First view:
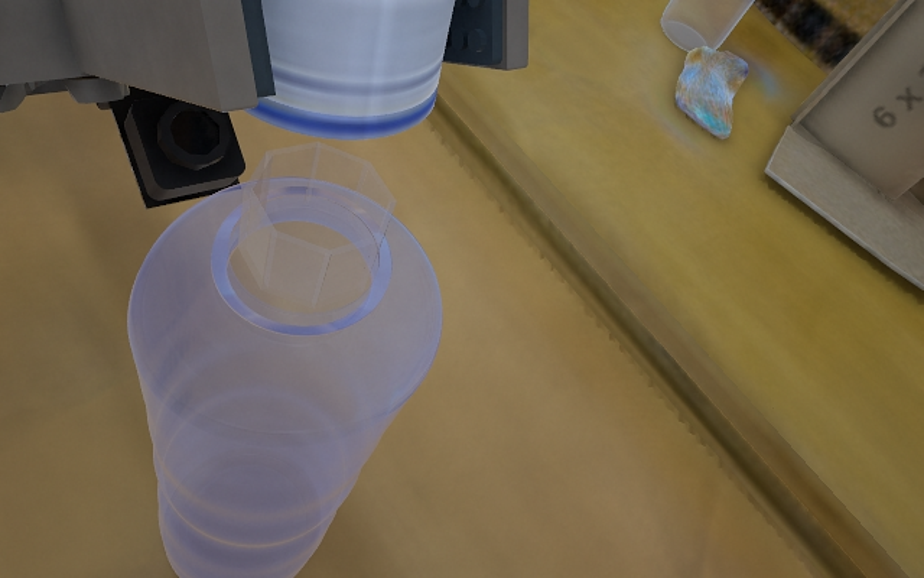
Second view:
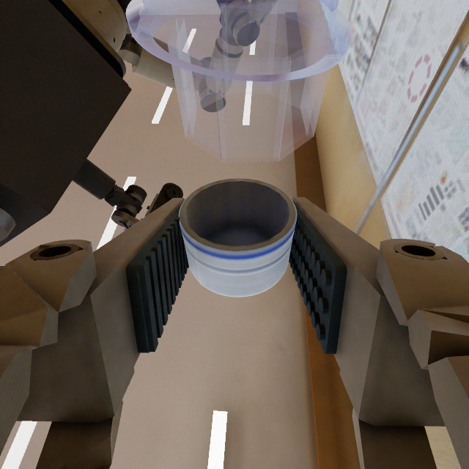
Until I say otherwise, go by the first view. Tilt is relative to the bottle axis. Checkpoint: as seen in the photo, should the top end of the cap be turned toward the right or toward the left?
right
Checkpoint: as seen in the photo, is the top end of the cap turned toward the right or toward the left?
left
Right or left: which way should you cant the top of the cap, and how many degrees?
Right, 6 degrees
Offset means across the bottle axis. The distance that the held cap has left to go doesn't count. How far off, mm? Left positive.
3.7 mm
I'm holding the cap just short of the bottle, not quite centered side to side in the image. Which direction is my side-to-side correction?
Rightward.
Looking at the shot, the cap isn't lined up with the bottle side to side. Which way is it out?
Left
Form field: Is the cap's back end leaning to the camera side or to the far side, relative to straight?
The back end leans 8° to the far side.
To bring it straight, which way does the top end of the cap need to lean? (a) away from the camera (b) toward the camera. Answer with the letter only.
b
